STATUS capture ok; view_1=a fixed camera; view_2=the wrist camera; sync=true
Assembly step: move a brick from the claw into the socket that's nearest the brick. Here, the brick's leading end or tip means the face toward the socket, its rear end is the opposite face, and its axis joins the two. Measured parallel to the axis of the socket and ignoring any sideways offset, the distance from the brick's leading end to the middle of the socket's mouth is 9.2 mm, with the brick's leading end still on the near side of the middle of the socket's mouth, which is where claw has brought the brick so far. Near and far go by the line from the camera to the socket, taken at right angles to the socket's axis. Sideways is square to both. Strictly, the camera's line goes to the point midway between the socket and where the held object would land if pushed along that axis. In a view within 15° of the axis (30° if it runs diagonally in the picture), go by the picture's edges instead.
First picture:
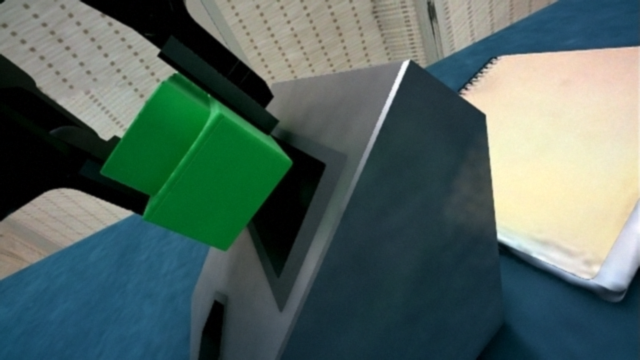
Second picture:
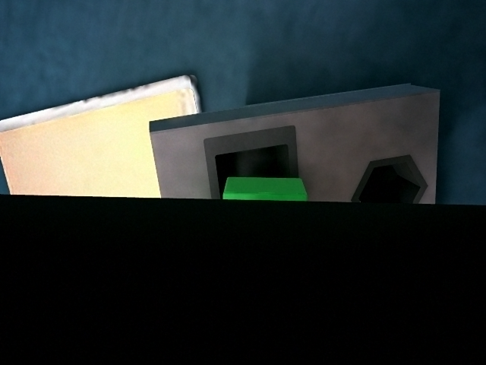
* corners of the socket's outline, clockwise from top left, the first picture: (267, 132), (326, 164), (278, 280), (242, 198)
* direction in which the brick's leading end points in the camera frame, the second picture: [0.03, -0.28, 0.96]
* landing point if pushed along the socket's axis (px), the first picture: (266, 175)
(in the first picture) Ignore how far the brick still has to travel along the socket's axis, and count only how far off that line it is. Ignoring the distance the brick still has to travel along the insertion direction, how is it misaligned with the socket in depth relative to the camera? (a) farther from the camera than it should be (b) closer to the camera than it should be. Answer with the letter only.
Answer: a
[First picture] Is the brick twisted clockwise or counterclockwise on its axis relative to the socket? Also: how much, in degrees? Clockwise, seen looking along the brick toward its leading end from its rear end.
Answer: clockwise, 6.9°
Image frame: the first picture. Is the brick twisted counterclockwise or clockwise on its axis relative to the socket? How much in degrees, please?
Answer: clockwise, 6.9°
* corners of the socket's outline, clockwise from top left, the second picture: (214, 155), (287, 143), (297, 271), (231, 284)
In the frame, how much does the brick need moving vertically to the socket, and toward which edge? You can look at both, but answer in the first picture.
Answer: 3.4 mm, toward the bottom edge
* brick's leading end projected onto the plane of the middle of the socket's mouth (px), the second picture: (257, 237)
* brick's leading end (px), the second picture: (262, 246)
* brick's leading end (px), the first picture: (243, 168)
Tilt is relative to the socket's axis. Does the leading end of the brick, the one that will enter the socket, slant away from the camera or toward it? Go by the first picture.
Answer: away
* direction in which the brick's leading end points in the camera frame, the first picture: [0.70, 0.48, 0.53]
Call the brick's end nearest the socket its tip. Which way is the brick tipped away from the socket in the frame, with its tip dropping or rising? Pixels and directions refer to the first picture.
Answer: dropping
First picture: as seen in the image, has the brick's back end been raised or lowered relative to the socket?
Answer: it's been raised.
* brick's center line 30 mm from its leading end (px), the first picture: (163, 120)
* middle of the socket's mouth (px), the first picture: (271, 186)
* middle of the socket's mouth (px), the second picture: (258, 217)
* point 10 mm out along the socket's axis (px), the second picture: (264, 225)
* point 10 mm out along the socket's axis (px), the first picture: (244, 178)
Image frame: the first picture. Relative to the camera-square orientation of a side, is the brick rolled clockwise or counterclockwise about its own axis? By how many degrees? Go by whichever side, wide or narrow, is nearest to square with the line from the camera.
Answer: clockwise, 13.7°
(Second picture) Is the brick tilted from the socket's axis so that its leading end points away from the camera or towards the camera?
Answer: away
